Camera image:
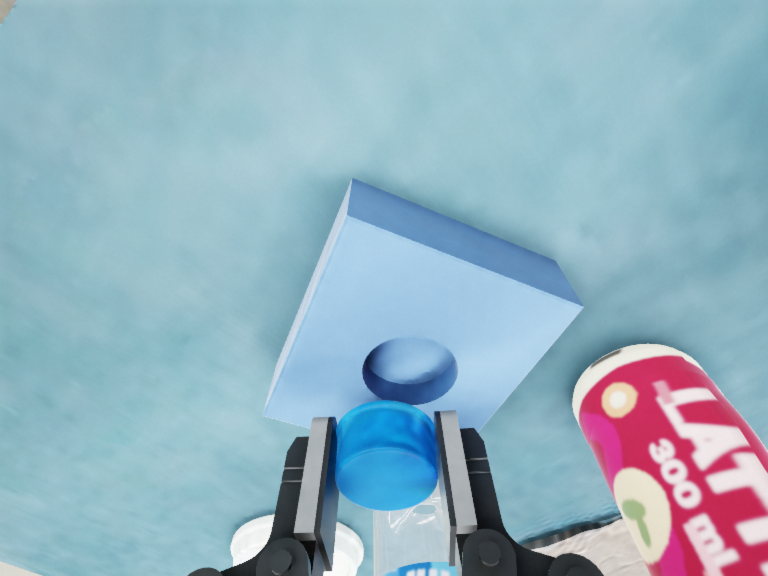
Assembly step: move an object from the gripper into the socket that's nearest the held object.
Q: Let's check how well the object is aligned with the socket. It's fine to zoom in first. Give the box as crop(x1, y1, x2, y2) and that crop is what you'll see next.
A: crop(280, 290, 510, 520)
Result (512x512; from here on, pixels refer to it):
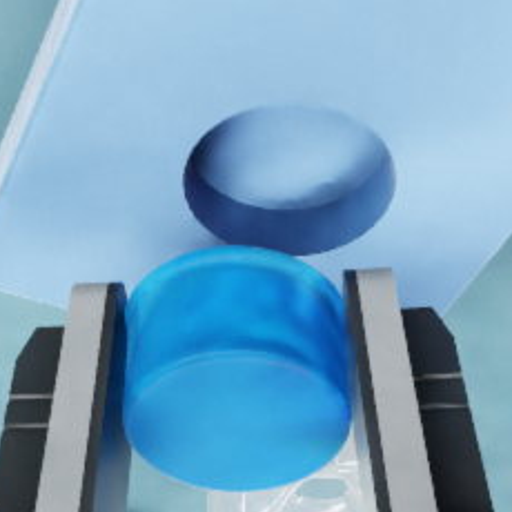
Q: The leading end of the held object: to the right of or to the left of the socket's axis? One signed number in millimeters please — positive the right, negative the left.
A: -8.9
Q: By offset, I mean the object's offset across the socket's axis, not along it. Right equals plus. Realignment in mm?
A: 8.9 mm
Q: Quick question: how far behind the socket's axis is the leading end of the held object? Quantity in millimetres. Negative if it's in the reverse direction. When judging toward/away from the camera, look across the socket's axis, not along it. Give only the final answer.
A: 6.5
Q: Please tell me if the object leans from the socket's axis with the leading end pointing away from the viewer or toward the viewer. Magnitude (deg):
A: Away, 1 deg
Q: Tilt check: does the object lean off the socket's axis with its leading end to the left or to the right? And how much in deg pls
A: Left, 1 deg
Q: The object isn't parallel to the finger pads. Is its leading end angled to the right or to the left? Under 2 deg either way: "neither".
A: neither
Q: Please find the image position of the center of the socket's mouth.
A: (289, 184)
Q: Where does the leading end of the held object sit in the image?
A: (235, 320)
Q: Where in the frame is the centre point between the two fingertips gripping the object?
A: (236, 351)
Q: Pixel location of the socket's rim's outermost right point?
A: (397, 181)
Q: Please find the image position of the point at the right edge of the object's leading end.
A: (349, 316)
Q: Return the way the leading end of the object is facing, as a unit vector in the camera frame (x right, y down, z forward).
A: [-0.01, -0.54, 0.84]
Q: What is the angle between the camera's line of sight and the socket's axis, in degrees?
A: 45 deg
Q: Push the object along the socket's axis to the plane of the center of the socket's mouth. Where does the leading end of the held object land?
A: (235, 215)
